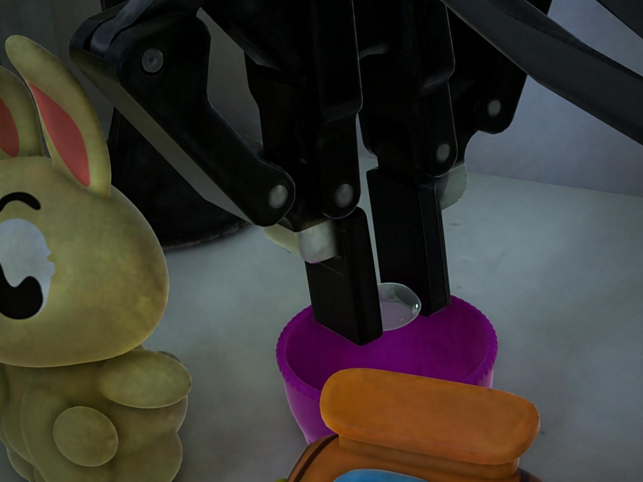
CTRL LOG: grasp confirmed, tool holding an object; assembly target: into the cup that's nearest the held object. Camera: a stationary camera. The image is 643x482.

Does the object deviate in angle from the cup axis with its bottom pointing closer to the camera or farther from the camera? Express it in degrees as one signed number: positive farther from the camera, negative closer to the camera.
-2
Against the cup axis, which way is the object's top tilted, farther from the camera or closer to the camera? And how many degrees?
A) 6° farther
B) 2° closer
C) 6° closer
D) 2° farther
D
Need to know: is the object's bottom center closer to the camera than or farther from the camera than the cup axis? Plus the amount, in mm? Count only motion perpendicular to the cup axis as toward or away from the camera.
0.3 mm closer
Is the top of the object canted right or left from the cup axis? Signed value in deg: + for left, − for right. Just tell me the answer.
3
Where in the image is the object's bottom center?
[385, 316]
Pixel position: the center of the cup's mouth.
[386, 341]
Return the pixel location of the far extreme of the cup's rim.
[383, 288]
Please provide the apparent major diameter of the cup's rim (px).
204
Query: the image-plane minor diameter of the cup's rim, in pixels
112
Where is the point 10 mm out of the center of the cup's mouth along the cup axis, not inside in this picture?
[384, 309]
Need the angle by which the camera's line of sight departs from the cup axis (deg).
56
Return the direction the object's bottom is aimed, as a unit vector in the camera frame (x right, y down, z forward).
[0.13, 0.88, 0.45]
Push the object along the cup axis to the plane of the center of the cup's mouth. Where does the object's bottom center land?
[386, 341]
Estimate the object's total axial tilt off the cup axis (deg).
4
